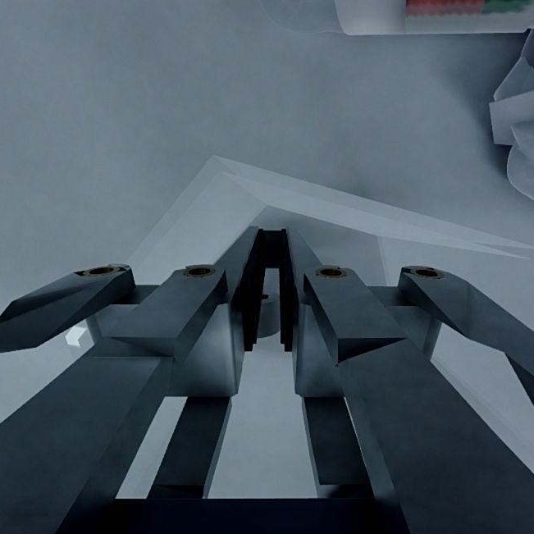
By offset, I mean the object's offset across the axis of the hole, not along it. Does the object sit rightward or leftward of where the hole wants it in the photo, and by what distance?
Rightward, 10 mm
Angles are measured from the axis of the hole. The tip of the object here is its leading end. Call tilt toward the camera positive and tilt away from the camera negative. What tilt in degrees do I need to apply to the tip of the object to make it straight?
-11°
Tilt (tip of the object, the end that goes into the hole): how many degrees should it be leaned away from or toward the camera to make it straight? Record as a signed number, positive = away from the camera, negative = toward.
11°
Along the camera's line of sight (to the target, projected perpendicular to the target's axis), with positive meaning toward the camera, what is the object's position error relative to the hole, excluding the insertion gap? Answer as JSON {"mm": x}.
{"mm": -7}
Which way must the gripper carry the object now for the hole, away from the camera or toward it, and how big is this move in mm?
Toward the camera, 7 mm.
